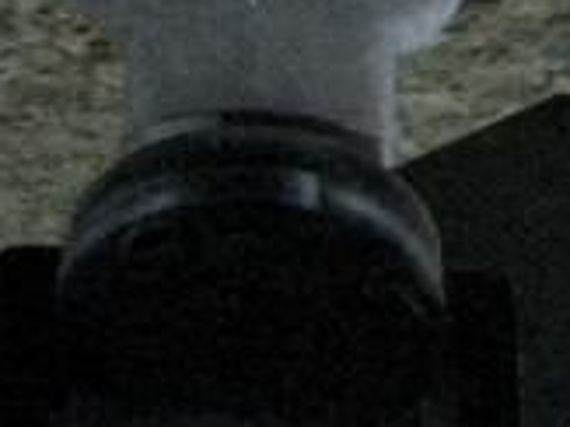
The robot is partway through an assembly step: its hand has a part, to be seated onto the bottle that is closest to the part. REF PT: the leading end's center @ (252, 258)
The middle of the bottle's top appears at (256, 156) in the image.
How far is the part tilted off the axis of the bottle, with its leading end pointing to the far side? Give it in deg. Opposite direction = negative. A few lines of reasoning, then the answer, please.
If it were straight, the part would be seen about 77° from end-on
It's seen about 50° from end-on
Its back end leans 77 - 50 = 27° to the near side, so its leading end points to the far side
So: 27
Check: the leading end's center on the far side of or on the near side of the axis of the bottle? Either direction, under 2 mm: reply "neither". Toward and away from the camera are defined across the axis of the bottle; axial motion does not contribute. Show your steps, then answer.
Leading end at (252, 258), bottle at (256, 156)
Gap along the axis ≈ 13.7 mm
Pushed straight on, it lands at (257, 138)
Its miss has a component of 18.4 px to the near side
Scale that way ≈ 2.8 px/mm
Offset = 18.4 / 2.8 = 6.6 mm
So: Near side
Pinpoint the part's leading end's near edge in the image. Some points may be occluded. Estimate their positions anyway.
(258, 122)
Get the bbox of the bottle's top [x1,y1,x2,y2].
[117, 109, 393, 195]
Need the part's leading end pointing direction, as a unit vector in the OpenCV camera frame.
[0.02, -0.77, 0.64]
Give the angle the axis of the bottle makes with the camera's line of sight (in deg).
72 degrees
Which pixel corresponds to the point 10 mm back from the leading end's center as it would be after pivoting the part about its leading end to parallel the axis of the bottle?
(249, 350)
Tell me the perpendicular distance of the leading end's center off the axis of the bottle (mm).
6.6 mm
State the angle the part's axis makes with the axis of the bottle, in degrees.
27 degrees
